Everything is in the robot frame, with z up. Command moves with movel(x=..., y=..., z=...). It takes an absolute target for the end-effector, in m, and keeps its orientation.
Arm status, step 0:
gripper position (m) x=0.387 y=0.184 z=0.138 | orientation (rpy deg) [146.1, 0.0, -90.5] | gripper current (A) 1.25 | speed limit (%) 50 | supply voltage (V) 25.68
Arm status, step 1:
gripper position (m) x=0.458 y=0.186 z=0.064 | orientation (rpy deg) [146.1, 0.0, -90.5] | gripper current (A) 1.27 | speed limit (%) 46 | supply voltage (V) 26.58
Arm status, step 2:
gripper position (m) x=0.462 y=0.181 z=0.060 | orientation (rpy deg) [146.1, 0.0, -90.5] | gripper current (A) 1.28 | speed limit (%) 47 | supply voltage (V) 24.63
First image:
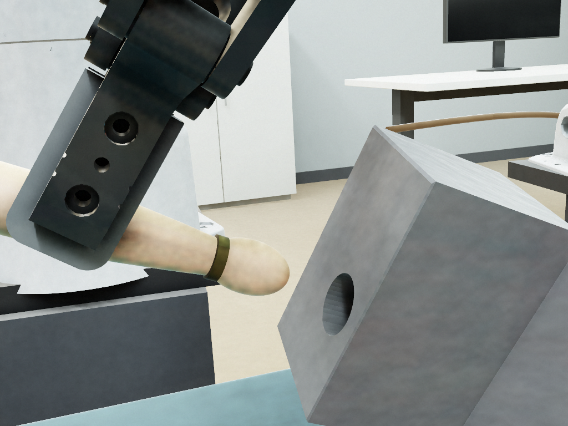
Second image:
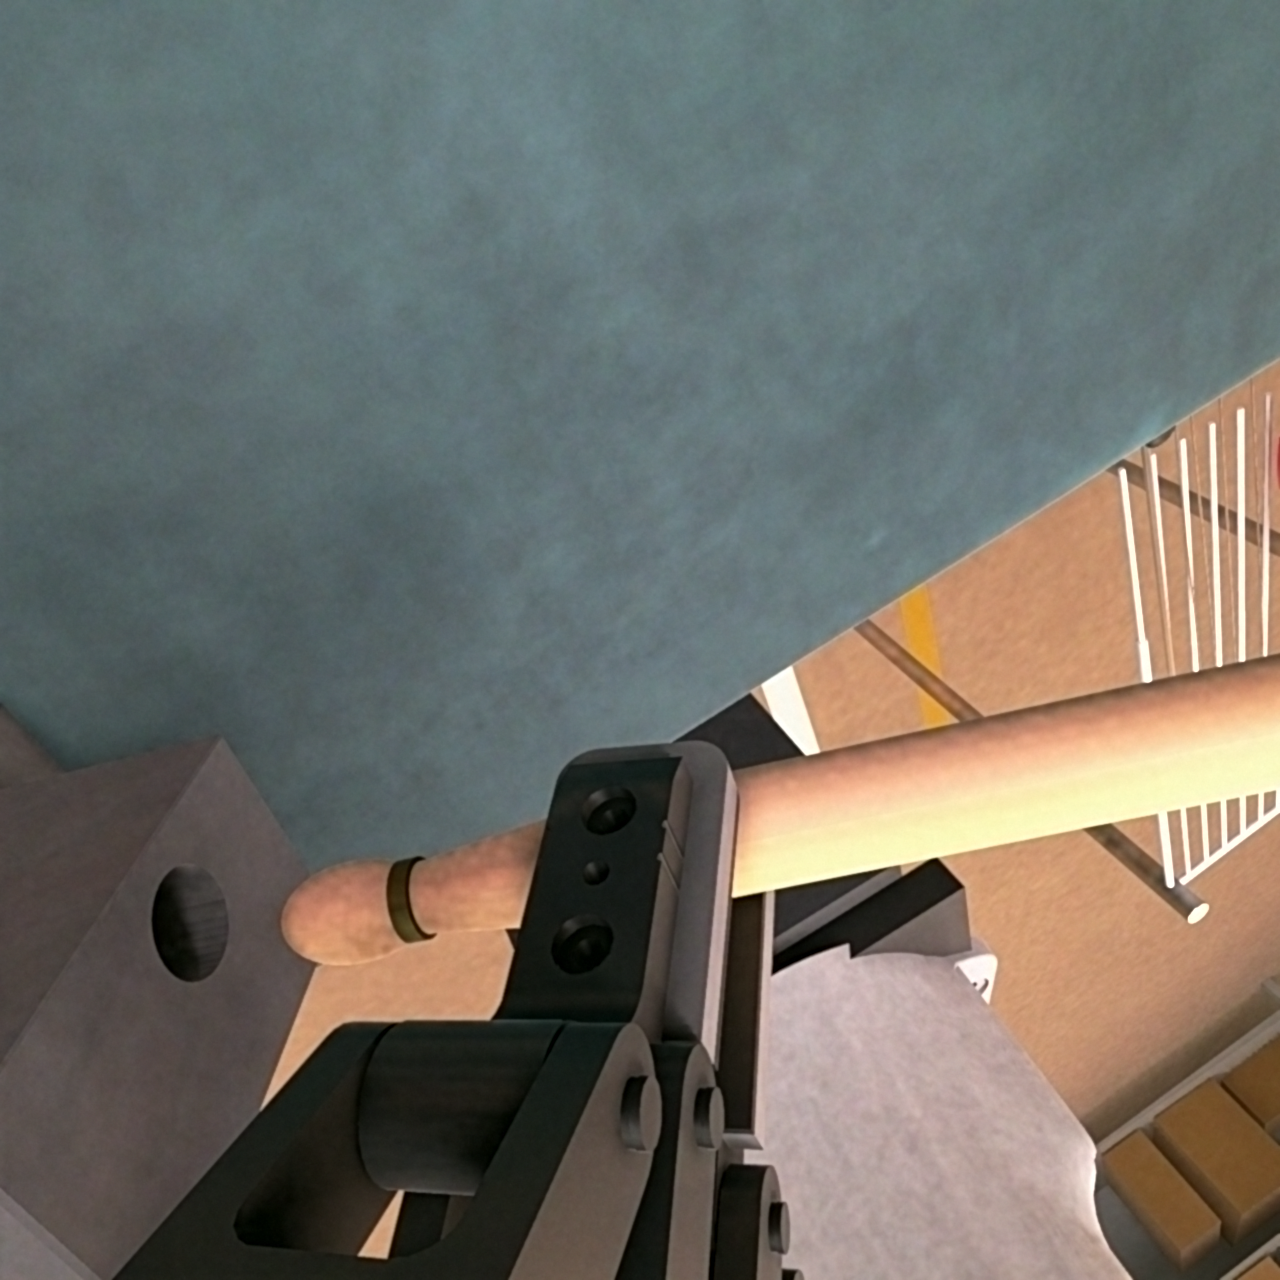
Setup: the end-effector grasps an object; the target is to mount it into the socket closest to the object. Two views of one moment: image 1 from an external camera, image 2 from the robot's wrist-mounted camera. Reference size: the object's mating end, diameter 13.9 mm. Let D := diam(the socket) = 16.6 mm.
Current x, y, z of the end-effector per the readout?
x=0.462 y=0.181 z=0.060
